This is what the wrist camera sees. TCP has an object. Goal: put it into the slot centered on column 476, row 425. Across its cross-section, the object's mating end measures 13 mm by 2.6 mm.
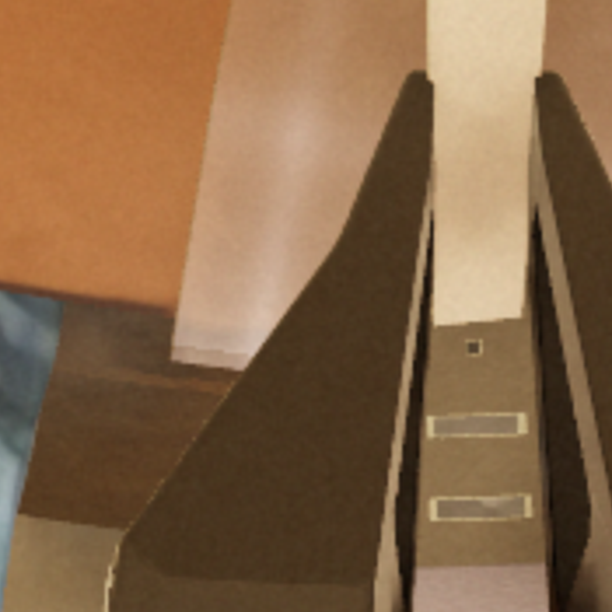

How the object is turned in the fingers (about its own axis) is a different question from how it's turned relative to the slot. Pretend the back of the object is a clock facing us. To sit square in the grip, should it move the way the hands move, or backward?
It should move the way the hands move, 6°.
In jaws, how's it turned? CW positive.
-6°
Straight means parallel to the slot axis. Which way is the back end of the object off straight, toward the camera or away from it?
Away from the camera, by 5°.
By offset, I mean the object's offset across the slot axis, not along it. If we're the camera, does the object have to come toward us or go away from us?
toward us
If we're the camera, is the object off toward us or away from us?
away from us
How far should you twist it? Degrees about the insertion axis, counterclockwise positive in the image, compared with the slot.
-5
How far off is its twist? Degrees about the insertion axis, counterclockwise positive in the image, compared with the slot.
+5
